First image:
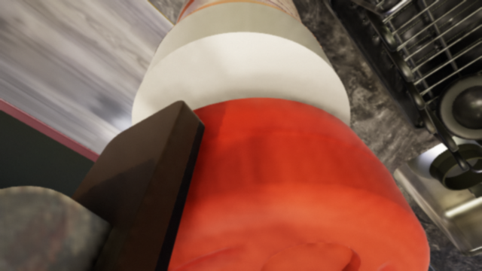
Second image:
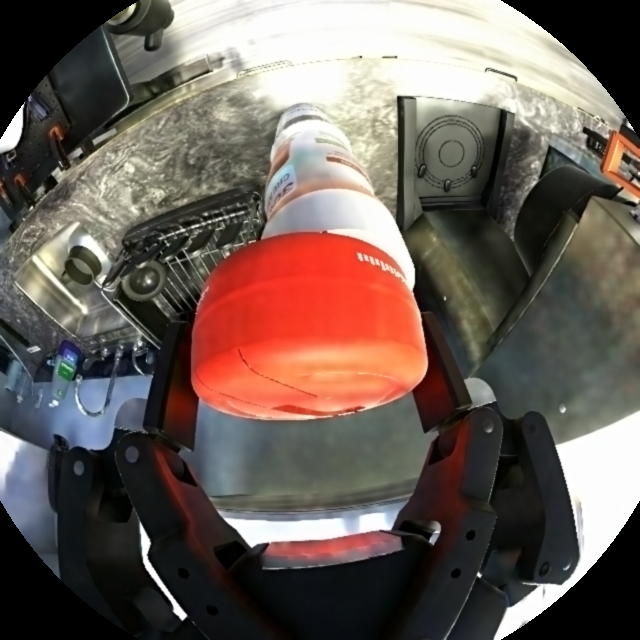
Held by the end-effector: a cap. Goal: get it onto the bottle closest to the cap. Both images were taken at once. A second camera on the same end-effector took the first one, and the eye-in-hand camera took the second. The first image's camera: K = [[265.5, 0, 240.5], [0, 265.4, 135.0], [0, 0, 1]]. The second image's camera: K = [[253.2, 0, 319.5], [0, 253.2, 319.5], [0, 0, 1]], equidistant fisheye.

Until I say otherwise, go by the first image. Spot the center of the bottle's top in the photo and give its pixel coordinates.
(241, 137)
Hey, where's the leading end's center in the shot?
(250, 199)
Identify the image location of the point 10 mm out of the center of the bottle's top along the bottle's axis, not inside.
(242, 158)
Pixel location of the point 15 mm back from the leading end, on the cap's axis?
(257, 241)
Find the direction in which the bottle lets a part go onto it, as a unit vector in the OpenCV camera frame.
[-0.02, -0.59, 0.80]
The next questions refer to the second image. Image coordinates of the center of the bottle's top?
(337, 298)
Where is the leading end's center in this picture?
(304, 313)
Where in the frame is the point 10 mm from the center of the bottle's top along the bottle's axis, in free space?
(341, 317)
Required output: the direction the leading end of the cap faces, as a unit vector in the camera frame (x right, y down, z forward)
[-0.10, -0.86, 0.50]
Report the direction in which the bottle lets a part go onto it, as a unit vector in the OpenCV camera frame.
[-0.10, -0.81, 0.58]
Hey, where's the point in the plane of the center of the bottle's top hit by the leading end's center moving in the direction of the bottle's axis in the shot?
(302, 289)
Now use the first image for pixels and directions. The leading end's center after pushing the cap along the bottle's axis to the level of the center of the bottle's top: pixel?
(248, 173)
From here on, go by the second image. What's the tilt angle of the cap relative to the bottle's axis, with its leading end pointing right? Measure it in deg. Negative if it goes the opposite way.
0.8
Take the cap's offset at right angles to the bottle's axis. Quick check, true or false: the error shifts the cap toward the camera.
True
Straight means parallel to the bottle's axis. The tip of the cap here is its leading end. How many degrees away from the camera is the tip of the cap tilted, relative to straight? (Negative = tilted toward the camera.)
-5.0°
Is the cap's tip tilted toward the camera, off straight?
Yes.
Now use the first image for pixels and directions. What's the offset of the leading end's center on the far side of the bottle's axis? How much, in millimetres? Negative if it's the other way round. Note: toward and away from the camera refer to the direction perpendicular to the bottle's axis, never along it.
15.8
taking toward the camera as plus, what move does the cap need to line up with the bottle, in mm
+15.8 mm
